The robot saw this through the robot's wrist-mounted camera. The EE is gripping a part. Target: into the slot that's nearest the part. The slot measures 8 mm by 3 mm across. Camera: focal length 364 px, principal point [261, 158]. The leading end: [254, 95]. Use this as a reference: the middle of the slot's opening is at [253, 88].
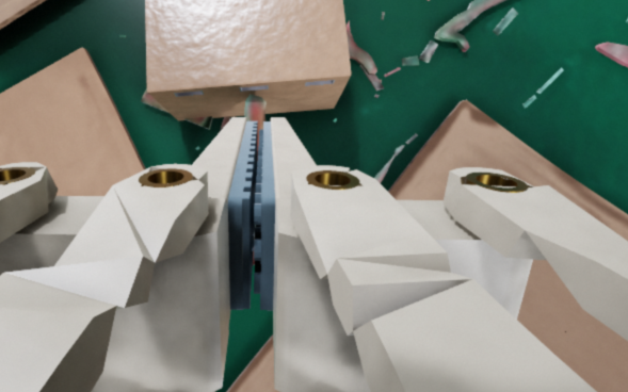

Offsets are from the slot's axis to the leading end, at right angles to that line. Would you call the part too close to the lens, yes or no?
No

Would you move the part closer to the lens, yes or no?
Yes

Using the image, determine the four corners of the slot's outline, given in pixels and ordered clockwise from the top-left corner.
[240, 87], [266, 85], [266, 89], [241, 91]

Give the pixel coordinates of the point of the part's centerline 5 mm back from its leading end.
[255, 110]

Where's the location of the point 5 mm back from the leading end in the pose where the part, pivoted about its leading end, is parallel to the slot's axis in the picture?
[255, 110]

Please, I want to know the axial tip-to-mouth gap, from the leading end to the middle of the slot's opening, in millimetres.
1.5

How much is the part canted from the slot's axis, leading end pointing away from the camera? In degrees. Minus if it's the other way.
5

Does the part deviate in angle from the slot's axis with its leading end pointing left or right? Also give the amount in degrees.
1 deg right

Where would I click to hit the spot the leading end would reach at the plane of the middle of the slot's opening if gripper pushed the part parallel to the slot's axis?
[254, 90]

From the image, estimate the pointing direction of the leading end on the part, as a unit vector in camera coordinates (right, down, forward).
[-0.05, -0.97, 0.24]

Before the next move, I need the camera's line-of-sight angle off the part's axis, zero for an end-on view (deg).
66

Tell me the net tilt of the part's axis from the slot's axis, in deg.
5
